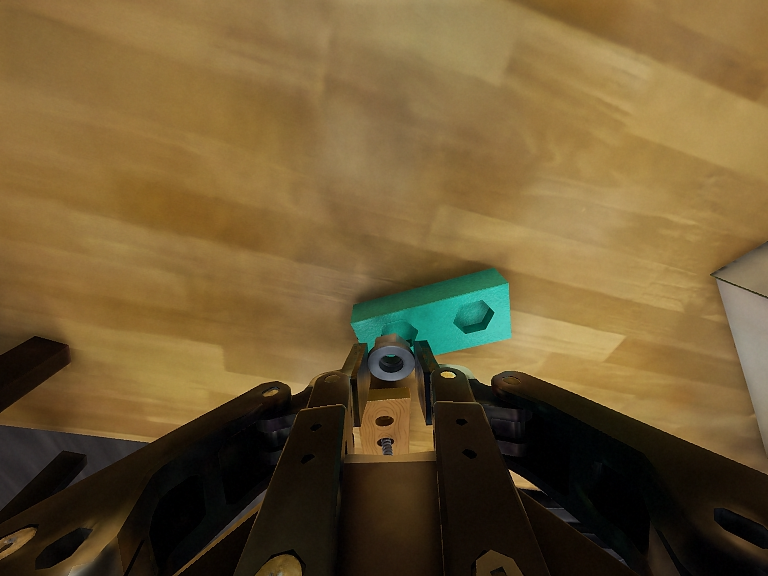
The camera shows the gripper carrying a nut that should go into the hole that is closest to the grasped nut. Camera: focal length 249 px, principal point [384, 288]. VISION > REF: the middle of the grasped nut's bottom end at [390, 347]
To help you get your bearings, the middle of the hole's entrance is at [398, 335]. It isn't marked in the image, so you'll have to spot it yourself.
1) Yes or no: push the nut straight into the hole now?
No. Shift the nut 5.1 mm to the right and 7.1 mm further from the camera. Then push it straight in.
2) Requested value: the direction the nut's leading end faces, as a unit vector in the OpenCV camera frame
[0.00, -0.48, 0.88]
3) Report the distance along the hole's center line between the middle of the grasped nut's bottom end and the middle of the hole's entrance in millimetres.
17.6 mm
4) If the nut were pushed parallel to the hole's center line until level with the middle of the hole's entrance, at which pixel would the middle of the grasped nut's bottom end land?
[389, 327]
